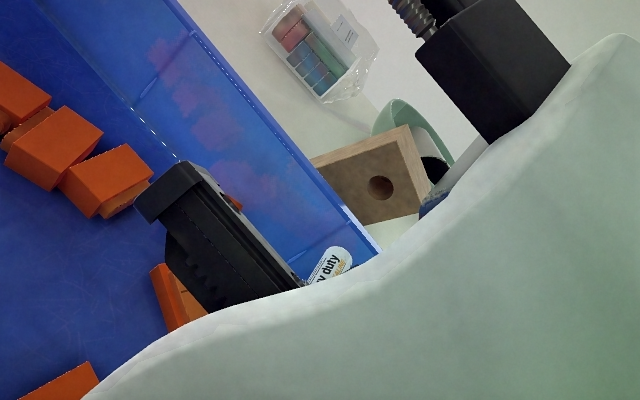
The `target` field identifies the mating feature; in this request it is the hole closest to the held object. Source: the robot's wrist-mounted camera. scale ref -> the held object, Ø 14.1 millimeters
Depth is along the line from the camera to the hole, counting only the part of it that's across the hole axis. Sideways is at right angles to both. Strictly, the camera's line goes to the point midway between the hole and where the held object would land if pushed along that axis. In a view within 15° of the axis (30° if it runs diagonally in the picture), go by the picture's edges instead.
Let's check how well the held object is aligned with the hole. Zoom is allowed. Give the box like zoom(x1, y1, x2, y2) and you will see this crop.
zoom(260, 140, 410, 290)
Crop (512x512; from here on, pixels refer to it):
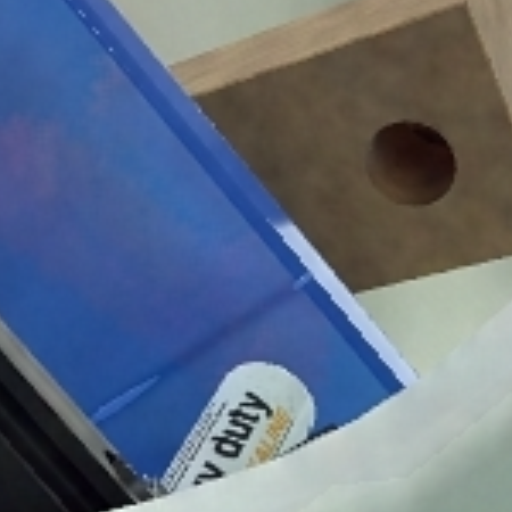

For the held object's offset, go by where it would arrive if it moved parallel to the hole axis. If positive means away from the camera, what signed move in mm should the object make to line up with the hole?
-8.3 mm
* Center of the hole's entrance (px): (409, 164)
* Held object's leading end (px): (269, 401)
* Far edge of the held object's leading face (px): (251, 432)
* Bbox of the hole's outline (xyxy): [364, 121, 456, 206]
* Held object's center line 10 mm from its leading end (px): (245, 444)
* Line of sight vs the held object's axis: 42.0 deg
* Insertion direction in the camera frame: [0.36, -0.41, 0.84]
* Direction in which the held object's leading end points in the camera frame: [0.37, -0.47, 0.80]
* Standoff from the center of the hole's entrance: 70.2 mm
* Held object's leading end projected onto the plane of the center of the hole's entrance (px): (388, 198)
